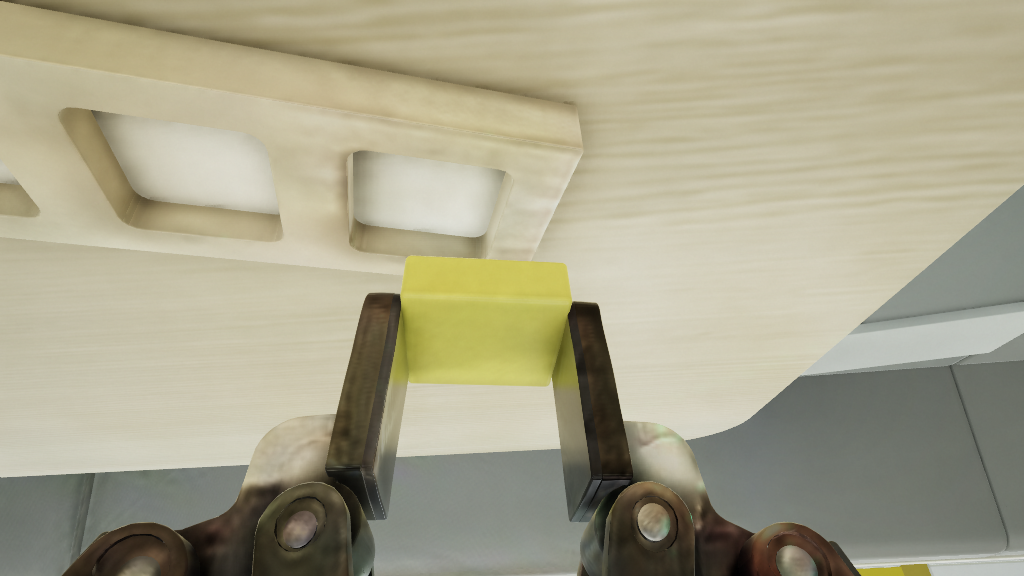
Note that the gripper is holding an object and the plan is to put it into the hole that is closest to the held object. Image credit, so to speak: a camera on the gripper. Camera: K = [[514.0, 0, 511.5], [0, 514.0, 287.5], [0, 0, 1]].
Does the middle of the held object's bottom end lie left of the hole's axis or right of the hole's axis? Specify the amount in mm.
13 mm right
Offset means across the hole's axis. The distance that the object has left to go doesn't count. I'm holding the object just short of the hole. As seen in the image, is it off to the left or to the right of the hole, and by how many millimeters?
To the right, 13 mm
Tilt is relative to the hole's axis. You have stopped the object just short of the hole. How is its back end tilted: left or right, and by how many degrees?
Left, 2°
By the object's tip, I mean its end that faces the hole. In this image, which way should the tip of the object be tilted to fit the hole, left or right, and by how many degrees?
Left, 2 degrees
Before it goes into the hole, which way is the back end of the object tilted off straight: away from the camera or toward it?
The back end is tilted 11° toward the camera.
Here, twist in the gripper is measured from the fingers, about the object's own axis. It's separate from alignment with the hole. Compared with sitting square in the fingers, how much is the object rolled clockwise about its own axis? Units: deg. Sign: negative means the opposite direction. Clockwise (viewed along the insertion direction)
1
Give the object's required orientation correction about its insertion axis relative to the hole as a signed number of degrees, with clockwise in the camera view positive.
8°
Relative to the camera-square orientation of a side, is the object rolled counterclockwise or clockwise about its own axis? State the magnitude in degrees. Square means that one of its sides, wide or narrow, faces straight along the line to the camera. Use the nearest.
3° clockwise
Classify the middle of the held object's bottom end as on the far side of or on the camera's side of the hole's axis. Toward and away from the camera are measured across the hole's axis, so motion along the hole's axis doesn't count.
far side
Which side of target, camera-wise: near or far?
Far.
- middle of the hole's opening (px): [426, 215]
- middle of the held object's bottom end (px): [483, 306]
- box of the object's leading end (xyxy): [405, 252, 567, 349]
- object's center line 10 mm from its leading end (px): [483, 343]
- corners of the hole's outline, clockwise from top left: [345, 147], [518, 172], [484, 265], [348, 251]
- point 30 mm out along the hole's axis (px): [419, 328]
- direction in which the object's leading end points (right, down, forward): [-0.03, -0.73, 0.69]
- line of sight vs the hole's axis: 50°
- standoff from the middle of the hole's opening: 24 mm
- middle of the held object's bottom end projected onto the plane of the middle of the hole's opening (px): [482, 220]
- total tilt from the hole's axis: 12°
